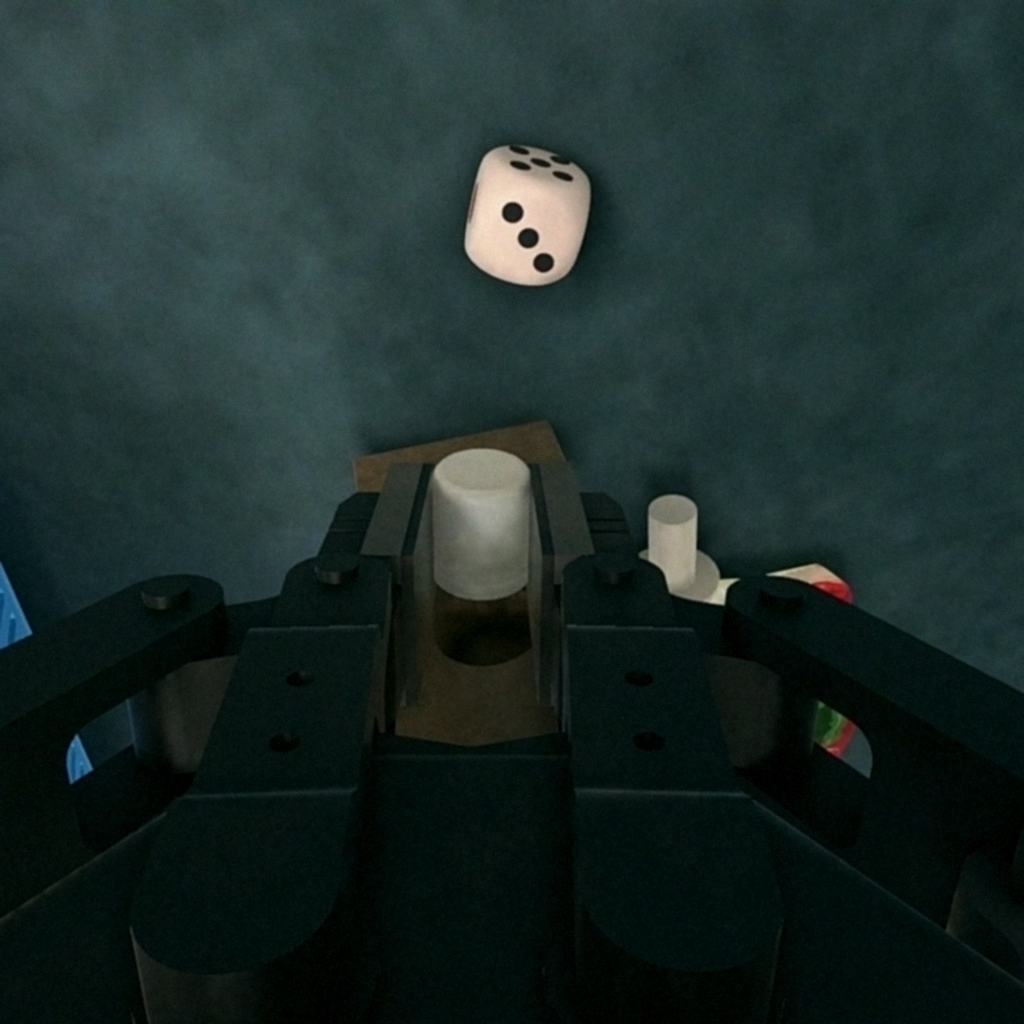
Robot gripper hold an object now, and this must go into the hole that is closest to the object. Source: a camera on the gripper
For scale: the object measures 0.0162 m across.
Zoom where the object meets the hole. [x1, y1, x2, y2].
[300, 350, 630, 680]
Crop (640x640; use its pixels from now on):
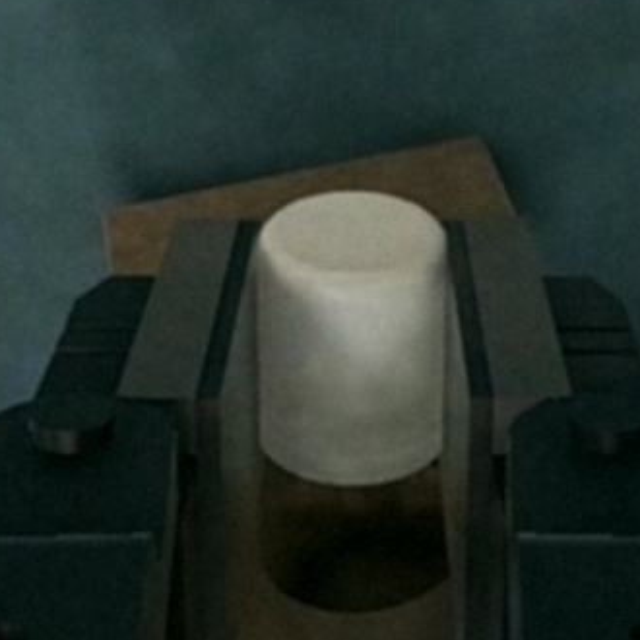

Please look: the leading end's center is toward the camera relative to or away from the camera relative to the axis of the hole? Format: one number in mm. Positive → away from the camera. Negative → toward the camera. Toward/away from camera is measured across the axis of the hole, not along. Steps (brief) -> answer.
Leading end at [352, 425], hole at [364, 530]
Gap along the axis ≈ 5.8 mm
Pushed straight in, it lands at [360, 475]
Its miss has a component of 54.9 px away from the camera
Scale that way ≈ 8.39 px/mm
Offset = 54.9 / 8.39 = 6.5 mm
Answer: 6.5

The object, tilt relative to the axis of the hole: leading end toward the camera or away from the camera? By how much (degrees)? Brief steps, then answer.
If it were straight, the object would be seen about 48° from end-on
It's seen about 53° from end-on
Its tail end leans 53 - 48 = 5° away from the camera, so its leading end points toward the camera
Answer: 5 deg toward

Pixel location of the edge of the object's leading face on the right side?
[449, 419]

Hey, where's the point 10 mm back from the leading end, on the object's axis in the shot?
[352, 325]

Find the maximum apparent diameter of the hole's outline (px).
219

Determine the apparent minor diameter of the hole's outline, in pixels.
156

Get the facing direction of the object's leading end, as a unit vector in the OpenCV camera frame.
[-0.02, 0.83, 0.55]

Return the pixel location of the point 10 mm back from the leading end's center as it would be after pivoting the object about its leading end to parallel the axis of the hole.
[337, 333]
